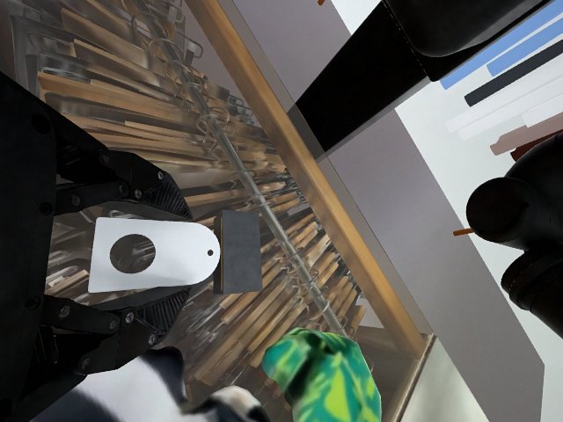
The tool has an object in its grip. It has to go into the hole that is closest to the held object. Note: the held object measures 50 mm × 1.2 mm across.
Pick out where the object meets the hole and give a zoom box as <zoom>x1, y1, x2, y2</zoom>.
<zoom>90, 130, 280, 320</zoom>
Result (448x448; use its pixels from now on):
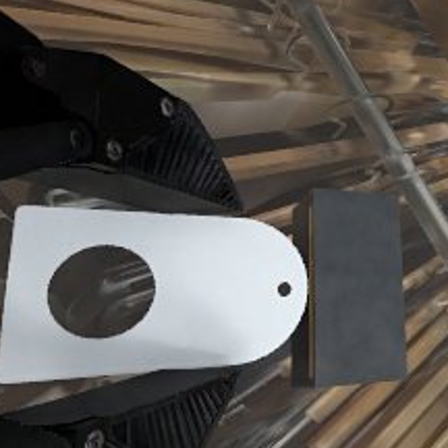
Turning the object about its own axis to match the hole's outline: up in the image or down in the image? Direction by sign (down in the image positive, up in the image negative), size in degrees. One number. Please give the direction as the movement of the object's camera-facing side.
-7
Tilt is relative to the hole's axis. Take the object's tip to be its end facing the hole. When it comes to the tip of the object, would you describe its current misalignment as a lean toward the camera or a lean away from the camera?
Away
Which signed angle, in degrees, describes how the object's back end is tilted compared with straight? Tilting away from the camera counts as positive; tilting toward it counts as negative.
-4°
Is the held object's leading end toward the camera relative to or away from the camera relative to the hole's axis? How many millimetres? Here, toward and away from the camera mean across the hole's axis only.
Unclear from this view: probably between 9.0 mm toward and 3.0 mm away. A closer look or another angle would help.
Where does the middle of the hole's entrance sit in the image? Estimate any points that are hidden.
(310, 288)
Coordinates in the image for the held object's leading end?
(307, 289)
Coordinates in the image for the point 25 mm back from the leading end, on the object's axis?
(237, 289)
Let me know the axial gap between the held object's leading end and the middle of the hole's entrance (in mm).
2.4
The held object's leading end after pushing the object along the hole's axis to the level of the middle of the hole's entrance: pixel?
(313, 289)
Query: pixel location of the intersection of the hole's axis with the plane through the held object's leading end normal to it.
(304, 288)
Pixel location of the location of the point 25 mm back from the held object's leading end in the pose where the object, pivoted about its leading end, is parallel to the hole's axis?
(236, 289)
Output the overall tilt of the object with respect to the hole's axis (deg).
4
